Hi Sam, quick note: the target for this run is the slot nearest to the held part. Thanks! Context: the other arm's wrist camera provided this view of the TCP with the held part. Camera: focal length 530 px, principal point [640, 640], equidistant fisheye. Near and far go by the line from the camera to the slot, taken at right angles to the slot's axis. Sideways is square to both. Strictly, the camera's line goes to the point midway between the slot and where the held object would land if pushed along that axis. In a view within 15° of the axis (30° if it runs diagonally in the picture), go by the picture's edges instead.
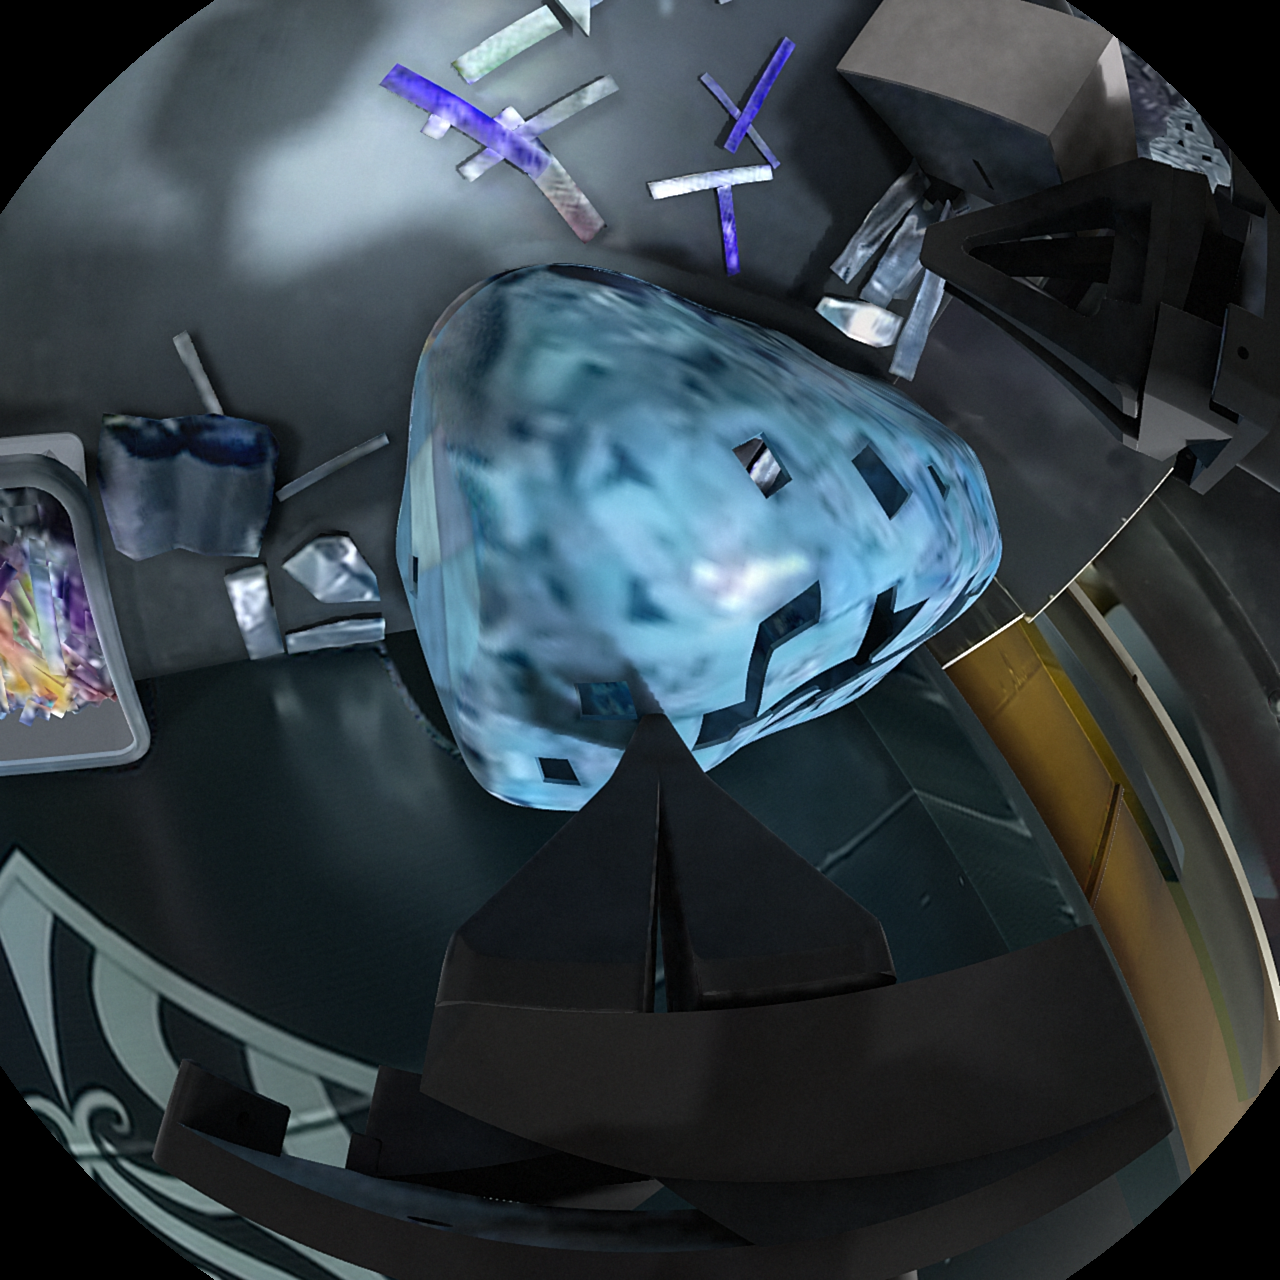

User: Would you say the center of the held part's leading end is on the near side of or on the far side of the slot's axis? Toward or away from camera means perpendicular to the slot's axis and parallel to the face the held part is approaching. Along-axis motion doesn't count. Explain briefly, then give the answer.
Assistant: Leading end at [956, 212], slot at [983, 174]
Gap along the axis ≈ 17.7 mm
Pushed straight in, it lands at [981, 175]
Its miss has a component of 2.2 px to the far side
Scale that way ≈ 0.94 px/mm
Offset = 2.2 / 0.94 = 2.3 mm
Answer: far side
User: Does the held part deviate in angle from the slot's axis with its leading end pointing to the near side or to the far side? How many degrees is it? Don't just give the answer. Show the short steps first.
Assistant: If it were straight, the held part would be seen about 74° from end-on
It's seen about 65° from end-on
Its tail end leans 74 - 65 = 9° to the near side, so its leading end points to the far side
Answer: 9 deg to the far side
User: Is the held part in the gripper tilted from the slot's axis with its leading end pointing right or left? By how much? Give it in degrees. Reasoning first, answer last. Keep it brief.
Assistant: Leading end at [956, 212]
50 mm back along its center line: [913, 341]
If it were straight, that would be at [879, 324]
The difference has a component of 37.0 px right
At about 3.14 px/mm, that's 37.0 / 3.14 = 11.8 mm
Its tail end leans asin(11.8 / 50) = 14° that way, so its leading end points left
Answer: 14 deg left
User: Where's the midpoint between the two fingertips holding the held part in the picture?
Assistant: [933, 258]
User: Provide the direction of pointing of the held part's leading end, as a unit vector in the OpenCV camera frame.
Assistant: [0.27, -0.82, -0.51]
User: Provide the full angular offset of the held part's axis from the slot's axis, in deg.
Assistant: 16
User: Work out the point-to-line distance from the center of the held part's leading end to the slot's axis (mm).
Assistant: 2.4
